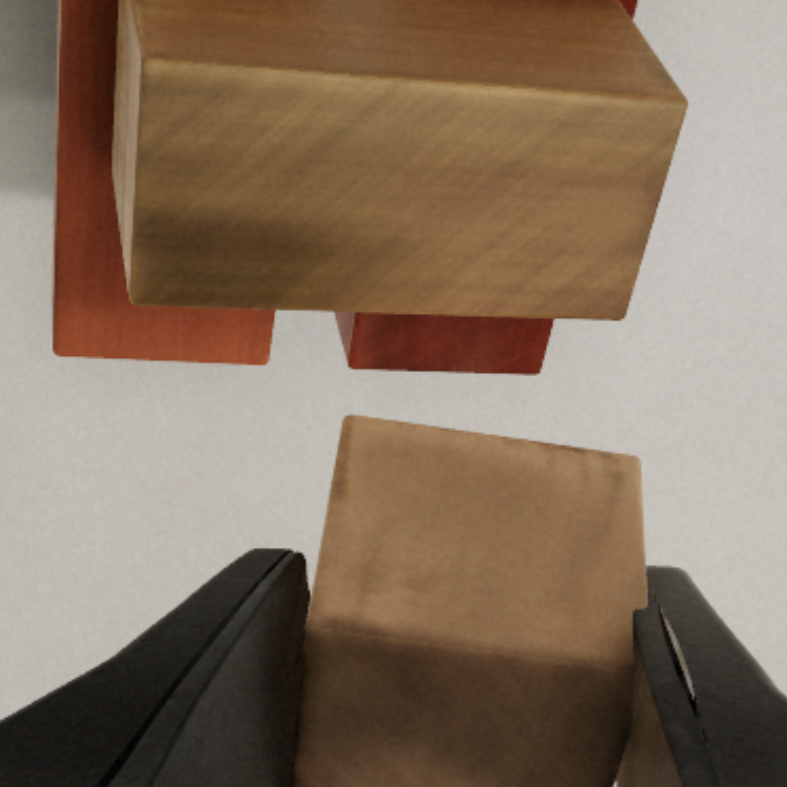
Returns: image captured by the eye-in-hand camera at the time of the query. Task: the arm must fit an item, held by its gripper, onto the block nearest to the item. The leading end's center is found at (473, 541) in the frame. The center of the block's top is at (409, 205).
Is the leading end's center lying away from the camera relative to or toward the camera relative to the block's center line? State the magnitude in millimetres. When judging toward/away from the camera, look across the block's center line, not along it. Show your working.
Leading end at (473, 541), block at (409, 205)
Gap along the axis ≈ 34.1 mm
Pushed straight on, it lands at (410, 349)
Its miss has a component of 135.7 px away from the camera
Scale that way ≈ 7.36 px/mm
Offset = 135.7 / 7.36 = 18.4 mm
So: away, 18.4 mm
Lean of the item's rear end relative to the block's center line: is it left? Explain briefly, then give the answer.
Leading end at (473, 541)
20 mm back along its center line: (462, 684)
If it were straight, that would be at (519, 682)
The difference has a component of 54.4 px left
At about 10.67 px/mm, that's 54.4 / 10.67 = 5.1 mm
Its rear end leans asin(5.1 / 20) = 15° that way, so its leading end points right
So: yes
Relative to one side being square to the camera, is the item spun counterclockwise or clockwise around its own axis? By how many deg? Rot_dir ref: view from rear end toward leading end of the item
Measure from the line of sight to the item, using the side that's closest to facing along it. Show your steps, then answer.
Across its leading end, its midline runs from (331, 521) to (612, 560)
Square to the camera, that would run from (331, 530) to (614, 551)
So it's rolled about 5° clockwise
So: clockwise, 5°
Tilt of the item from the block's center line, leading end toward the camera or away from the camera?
away
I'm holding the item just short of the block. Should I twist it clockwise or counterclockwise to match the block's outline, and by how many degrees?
Clockwise, 3 degrees.
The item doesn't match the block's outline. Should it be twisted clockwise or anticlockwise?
clockwise
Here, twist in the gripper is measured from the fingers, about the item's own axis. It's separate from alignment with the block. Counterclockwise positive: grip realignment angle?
+8°
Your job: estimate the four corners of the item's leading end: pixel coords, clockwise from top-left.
(343, 409), (642, 452), (585, 656), (320, 620)
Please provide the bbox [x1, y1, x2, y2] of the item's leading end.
[320, 409, 642, 656]
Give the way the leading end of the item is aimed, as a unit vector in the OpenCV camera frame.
[0.04, -0.68, 0.73]
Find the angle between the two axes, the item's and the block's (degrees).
15°
